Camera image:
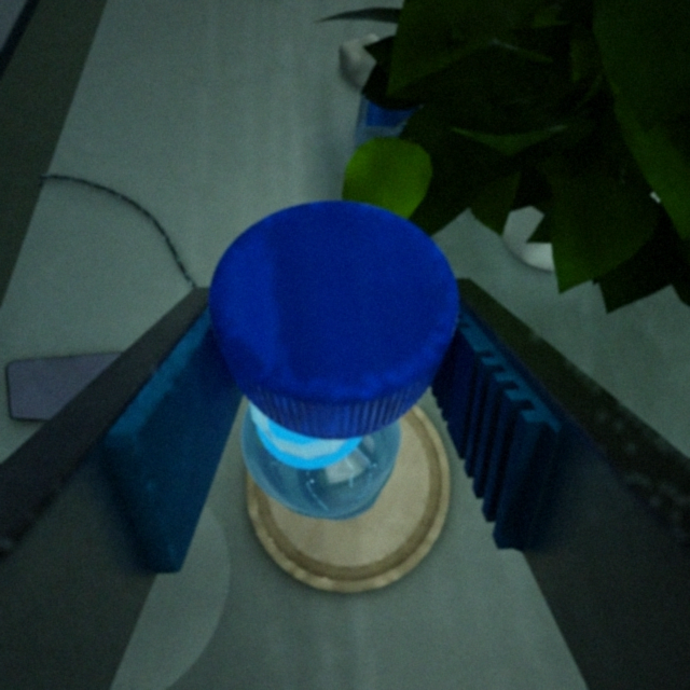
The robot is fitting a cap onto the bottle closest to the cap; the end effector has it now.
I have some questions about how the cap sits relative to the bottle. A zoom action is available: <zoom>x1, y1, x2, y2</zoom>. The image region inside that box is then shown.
<zoom>130, 240, 510, 620</zoom>
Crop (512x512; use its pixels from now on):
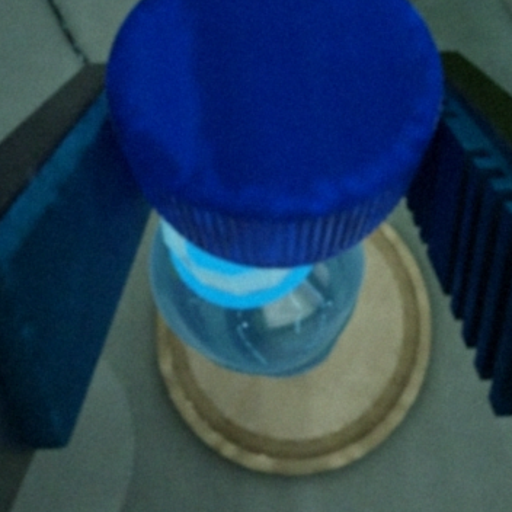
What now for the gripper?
Tilt the cap's tail end 5° left and 3° closer to the camera, pivoting on its lower end. Shift the cap 11 mm left and 8 mm farther from the camera. Then guide it straight on.
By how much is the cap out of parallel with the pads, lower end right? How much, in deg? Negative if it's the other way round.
-1
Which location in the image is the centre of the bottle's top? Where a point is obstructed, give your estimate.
(234, 204)
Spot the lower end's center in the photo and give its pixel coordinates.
(275, 140)
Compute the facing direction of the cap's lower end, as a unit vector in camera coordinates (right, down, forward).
[-0.02, 0.50, 0.87]
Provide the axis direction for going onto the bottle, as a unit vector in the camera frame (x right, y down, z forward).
[0.05, 0.43, 0.90]
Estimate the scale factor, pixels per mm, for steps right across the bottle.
4.3
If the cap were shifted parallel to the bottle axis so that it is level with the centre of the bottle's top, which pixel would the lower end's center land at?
(288, 222)
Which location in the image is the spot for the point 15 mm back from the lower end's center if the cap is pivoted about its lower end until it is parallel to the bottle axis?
(267, 90)
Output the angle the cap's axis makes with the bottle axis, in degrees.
6
